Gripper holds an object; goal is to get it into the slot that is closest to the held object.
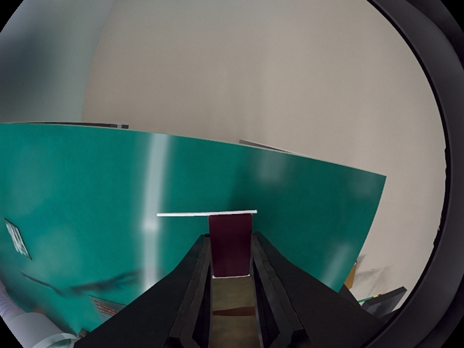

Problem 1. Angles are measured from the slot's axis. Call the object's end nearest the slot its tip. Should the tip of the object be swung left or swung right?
It should be swung left.

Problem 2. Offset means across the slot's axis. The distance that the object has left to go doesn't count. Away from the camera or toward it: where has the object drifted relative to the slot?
Away from it

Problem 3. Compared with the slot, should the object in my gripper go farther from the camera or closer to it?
It should go closer to the camera.
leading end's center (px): [212, 277]
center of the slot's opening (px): [241, 311]
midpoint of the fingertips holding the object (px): [230, 242]
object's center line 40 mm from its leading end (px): [206, 219]
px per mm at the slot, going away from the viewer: 1.1
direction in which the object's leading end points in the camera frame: [0.02, 0.98, 0.20]
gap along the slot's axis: 27.5 mm
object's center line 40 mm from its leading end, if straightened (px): [211, 219]
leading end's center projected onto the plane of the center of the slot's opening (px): [213, 304]
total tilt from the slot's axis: 3.7°
